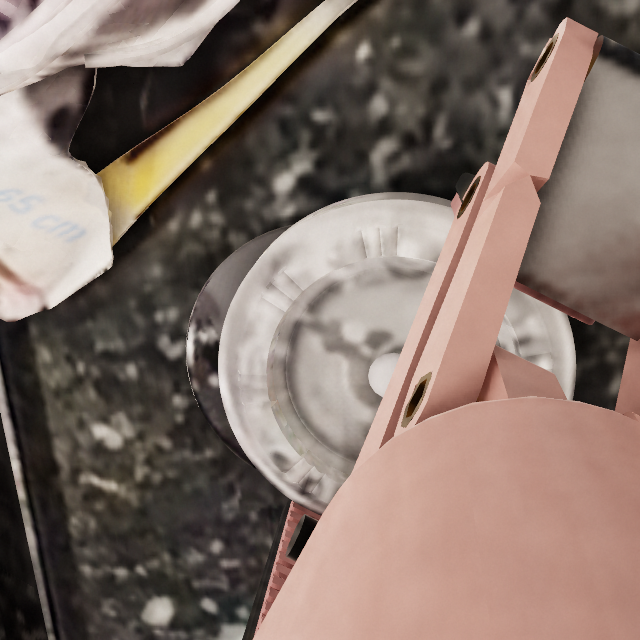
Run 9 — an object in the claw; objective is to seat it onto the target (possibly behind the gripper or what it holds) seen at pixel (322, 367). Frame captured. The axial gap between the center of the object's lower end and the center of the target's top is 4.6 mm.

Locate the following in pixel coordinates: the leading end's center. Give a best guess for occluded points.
[393, 359]
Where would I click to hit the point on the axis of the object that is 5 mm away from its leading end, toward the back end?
[393, 366]
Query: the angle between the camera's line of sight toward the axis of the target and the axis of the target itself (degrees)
23
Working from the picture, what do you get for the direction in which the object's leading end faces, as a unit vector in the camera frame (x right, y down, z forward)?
[0.09, -0.30, 0.95]
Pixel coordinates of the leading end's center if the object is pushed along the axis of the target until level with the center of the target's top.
[394, 352]
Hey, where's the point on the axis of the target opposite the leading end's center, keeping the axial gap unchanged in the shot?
[319, 374]
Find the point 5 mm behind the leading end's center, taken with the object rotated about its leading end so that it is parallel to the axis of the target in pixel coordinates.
[392, 367]
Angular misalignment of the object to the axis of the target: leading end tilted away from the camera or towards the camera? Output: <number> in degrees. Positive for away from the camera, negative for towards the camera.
1
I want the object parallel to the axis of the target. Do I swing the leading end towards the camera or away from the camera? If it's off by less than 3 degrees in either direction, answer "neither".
neither
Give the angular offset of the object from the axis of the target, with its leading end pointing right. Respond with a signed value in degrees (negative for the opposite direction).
-3
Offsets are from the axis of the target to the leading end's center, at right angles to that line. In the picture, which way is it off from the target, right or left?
right
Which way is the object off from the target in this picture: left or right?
right
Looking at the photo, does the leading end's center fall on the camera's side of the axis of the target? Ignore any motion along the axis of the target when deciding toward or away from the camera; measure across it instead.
yes
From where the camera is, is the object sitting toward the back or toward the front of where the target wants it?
front
